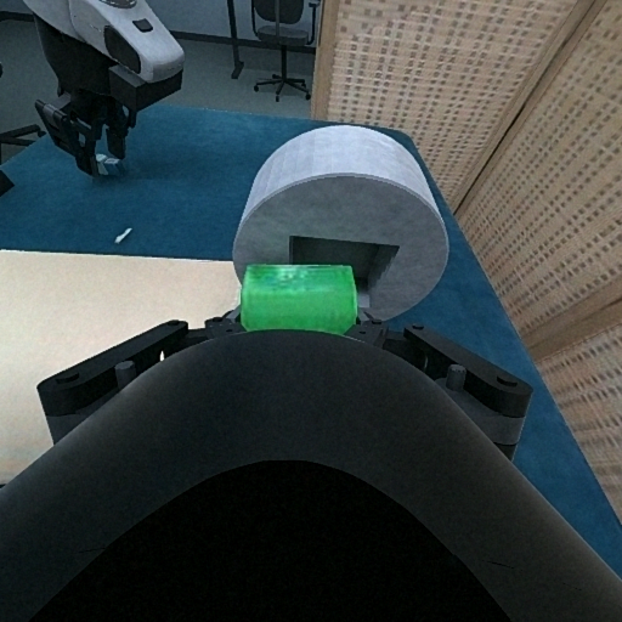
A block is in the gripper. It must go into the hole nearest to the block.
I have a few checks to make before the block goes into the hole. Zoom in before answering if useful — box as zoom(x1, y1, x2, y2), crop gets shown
zoom(170, 160, 450, 440)
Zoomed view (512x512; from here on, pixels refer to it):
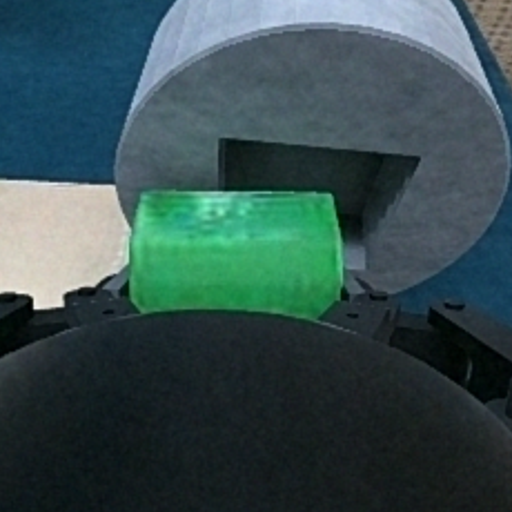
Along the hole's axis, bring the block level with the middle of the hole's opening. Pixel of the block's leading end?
(239, 236)
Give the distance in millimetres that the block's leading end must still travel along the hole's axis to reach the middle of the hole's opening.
10 mm
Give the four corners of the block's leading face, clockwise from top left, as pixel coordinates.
(141, 189), (332, 191), (311, 309), (163, 309)
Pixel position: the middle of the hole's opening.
(304, 214)
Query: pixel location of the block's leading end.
(237, 257)
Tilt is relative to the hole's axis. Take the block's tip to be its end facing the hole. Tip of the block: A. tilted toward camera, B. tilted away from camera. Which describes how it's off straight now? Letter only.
B
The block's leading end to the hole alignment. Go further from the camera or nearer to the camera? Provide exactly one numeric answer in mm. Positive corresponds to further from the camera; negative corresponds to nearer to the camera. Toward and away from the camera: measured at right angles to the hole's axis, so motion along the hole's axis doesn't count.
-14
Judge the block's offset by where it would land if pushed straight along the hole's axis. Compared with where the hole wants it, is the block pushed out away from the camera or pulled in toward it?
Pushed out
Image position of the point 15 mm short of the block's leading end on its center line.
(237, 286)
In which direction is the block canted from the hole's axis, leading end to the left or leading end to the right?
left
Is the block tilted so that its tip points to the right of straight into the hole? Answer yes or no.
no
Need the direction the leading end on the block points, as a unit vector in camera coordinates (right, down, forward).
[-0.02, -0.72, 0.70]
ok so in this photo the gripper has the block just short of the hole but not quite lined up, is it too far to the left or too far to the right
too far to the left
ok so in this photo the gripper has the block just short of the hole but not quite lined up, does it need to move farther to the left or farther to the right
farther to the right
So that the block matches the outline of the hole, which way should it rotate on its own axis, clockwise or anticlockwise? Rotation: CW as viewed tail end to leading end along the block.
clockwise
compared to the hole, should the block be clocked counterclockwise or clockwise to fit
clockwise
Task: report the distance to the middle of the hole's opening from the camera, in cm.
17.0 cm
